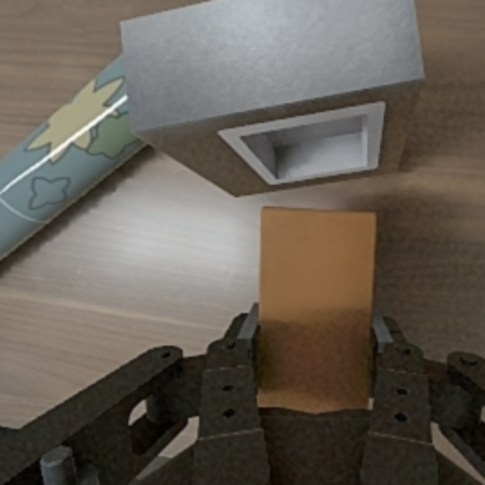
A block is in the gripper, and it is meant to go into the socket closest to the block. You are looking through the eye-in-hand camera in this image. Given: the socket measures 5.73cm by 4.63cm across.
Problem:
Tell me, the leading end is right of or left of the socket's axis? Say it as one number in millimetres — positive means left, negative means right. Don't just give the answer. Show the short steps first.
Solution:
Leading end at (318, 213), socket at (313, 153)
Gap along the axis ≈ 25.7 mm
Pushed straight in, it lands at (311, 154)
Its miss has a component of 1.6 px left
Scale that way ≈ 2.33 px/mm
Offset = 1.6 / 2.33 = 0.7 mm
=> 0.7
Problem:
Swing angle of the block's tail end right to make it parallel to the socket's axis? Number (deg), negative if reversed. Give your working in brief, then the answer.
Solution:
Leading end at (318, 213)
50 mm back along its center line: (311, 327)
If it were straight, that would be at (332, 330)
The difference has a component of 20.9 px left
At about 2.33 px/mm, that's 20.9 / 2.33 = 9.0 mm
Its tail end leans asin(9.0 / 50) = 10° that way, so its leading end points right
=> 10
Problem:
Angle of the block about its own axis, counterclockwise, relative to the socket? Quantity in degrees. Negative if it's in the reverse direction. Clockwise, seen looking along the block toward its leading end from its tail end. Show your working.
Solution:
Across its leading end, its midline runs from (269, 210) to (367, 216)
Matched to the socket, that would run from (271, 210) to (367, 215)
So it's rolled about 8° clockwise
=> -8
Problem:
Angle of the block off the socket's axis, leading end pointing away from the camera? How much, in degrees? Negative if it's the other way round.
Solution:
-8
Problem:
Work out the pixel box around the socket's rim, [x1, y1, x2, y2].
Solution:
[238, 113, 368, 180]
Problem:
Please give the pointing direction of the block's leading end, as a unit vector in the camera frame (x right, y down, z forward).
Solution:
[0.06, -0.99, -0.08]
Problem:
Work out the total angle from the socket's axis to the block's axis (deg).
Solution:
13
